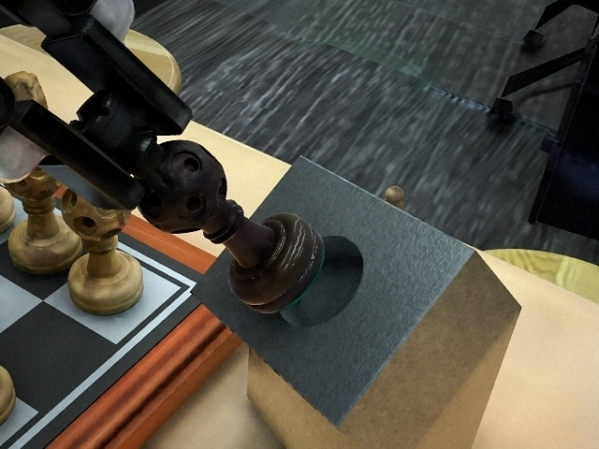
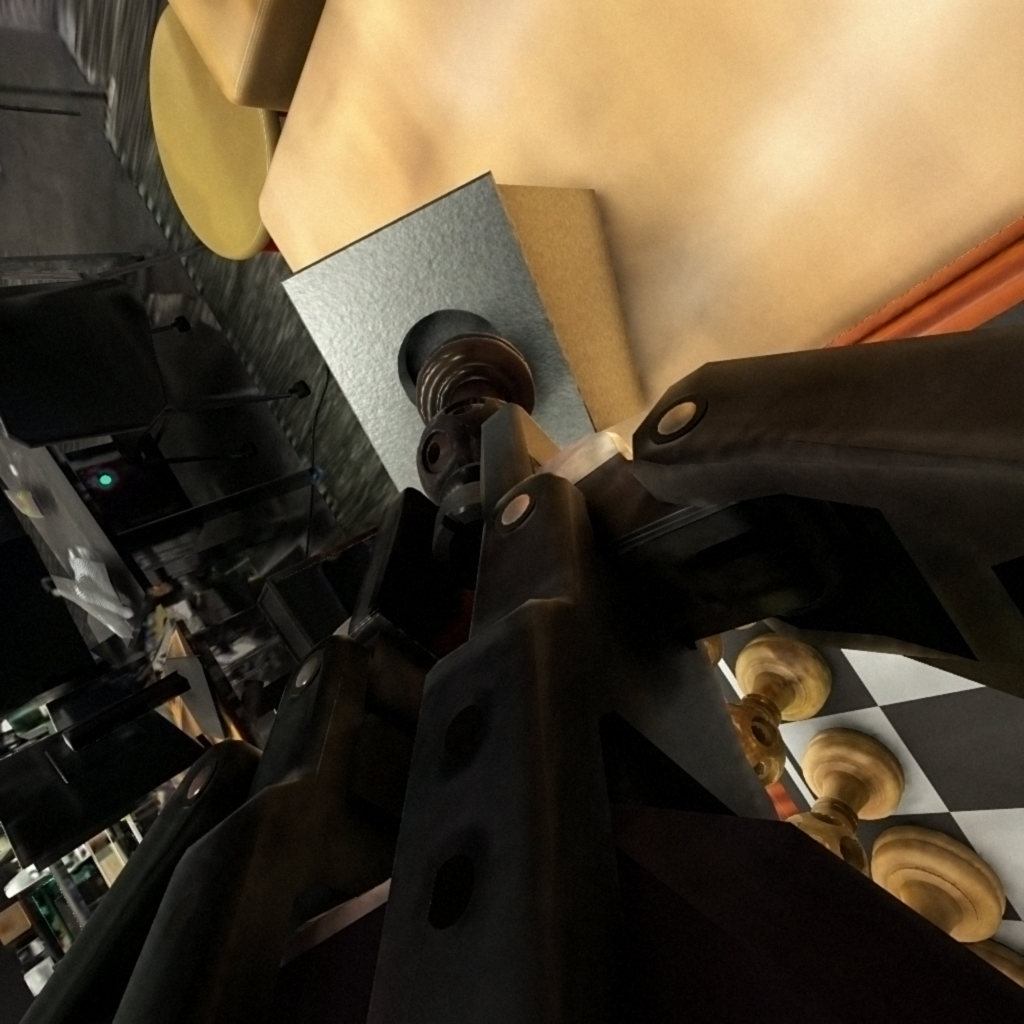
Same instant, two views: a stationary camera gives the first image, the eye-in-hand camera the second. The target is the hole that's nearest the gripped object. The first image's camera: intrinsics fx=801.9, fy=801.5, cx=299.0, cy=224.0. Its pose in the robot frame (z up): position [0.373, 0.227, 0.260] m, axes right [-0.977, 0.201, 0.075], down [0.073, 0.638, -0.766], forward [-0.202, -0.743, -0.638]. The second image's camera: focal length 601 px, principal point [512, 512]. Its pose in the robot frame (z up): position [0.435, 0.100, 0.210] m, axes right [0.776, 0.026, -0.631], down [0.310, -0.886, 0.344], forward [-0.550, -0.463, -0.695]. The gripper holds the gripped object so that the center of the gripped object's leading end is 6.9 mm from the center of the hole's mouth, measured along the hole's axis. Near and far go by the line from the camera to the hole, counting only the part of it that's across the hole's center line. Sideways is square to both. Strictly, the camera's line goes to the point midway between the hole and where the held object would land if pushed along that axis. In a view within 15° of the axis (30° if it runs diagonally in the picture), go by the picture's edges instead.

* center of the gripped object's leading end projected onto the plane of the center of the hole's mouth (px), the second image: [476, 382]
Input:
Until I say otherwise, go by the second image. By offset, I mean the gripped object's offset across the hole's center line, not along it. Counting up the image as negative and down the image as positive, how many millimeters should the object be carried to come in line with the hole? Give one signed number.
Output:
-3.7 mm
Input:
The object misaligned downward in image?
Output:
Yes
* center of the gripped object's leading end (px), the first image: [287, 271]
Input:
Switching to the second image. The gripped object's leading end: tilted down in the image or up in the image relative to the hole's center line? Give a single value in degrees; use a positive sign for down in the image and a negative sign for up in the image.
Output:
-6.7
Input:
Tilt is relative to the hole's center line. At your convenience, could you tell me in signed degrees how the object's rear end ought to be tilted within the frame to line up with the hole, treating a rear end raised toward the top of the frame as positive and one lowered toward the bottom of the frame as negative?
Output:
+6.7°
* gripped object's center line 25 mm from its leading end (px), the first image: [231, 227]
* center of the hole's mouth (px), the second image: [454, 368]
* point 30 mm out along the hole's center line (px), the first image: [261, 230]
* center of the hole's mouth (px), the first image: [318, 279]
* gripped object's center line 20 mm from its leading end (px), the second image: [477, 415]
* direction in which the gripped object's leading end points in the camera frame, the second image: [-0.08, -0.51, 0.86]
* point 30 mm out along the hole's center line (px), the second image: [442, 392]
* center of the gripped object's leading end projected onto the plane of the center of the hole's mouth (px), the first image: [299, 281]
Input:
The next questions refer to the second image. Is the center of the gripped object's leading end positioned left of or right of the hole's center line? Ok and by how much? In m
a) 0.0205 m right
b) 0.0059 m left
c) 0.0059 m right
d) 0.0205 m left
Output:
c
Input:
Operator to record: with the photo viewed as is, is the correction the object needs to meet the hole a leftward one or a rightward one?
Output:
Leftward
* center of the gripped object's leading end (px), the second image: [474, 387]
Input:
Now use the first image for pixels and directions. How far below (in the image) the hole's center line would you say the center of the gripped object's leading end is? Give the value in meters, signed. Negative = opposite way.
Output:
0.0041
